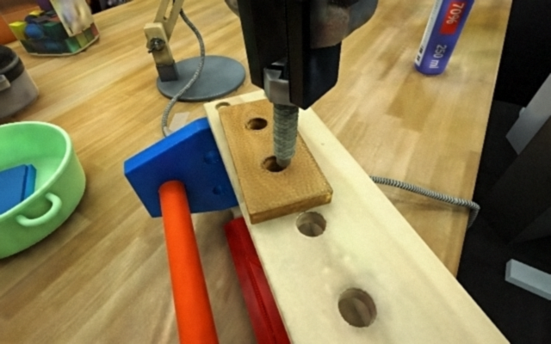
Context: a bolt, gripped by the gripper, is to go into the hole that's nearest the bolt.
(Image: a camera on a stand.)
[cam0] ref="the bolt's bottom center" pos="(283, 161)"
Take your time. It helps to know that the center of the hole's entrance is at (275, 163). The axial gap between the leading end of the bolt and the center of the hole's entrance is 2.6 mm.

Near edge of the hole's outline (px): (275, 171)
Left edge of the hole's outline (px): (263, 163)
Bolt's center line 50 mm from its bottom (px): (287, 72)
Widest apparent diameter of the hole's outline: 23 px
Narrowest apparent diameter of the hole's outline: 16 px
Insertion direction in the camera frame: [0.03, 0.68, 0.73]
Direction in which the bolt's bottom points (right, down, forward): [-0.01, 0.66, 0.75]
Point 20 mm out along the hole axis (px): (274, 133)
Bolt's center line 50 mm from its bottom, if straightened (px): (282, 69)
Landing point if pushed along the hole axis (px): (283, 165)
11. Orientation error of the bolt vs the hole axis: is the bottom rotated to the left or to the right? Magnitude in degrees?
Left, 2°
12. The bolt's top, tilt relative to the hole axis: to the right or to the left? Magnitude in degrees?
Right, 2°
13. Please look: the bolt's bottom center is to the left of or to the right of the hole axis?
Right
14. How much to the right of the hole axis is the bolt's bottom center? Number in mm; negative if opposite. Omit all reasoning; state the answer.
4.3
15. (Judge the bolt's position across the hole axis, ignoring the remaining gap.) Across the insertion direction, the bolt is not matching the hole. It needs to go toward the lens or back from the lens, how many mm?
Back from the lens, 1.8 mm.
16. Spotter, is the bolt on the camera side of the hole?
Yes
